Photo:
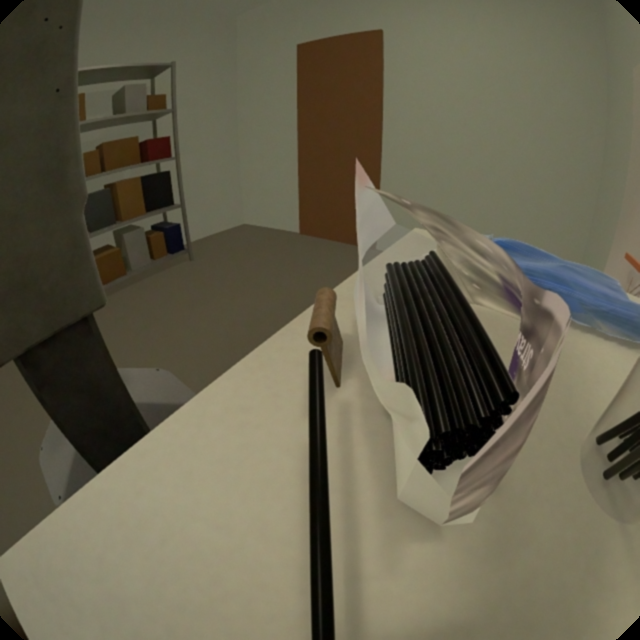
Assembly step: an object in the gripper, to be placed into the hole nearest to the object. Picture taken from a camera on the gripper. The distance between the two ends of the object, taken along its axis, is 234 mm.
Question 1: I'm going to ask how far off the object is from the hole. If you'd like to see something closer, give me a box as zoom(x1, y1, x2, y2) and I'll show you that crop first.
zoom(280, 300, 390, 410)
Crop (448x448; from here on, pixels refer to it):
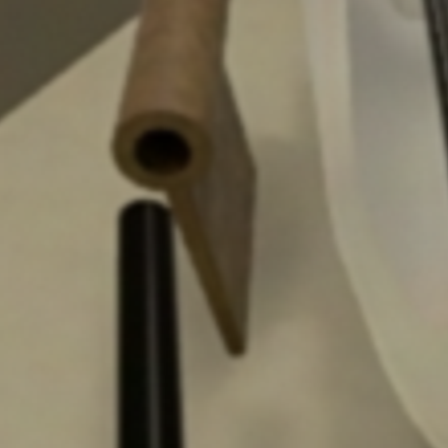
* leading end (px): (145, 219)
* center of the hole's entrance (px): (162, 152)
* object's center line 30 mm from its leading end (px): (149, 375)
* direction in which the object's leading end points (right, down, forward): [-0.03, -0.61, 0.79]
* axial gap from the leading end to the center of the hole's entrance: 24 mm
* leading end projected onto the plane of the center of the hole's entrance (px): (161, 128)
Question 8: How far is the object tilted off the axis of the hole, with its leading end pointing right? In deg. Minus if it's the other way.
-8
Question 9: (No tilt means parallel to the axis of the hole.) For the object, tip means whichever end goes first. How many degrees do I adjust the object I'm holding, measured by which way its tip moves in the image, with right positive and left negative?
8°
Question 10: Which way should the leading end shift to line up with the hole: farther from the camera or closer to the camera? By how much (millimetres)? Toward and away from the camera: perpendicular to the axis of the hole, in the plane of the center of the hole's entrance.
farther, 5 mm
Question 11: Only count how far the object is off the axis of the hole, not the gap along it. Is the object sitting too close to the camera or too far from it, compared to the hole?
Too close
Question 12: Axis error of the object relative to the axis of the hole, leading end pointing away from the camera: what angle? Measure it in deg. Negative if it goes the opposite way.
-4
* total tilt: 9 degrees
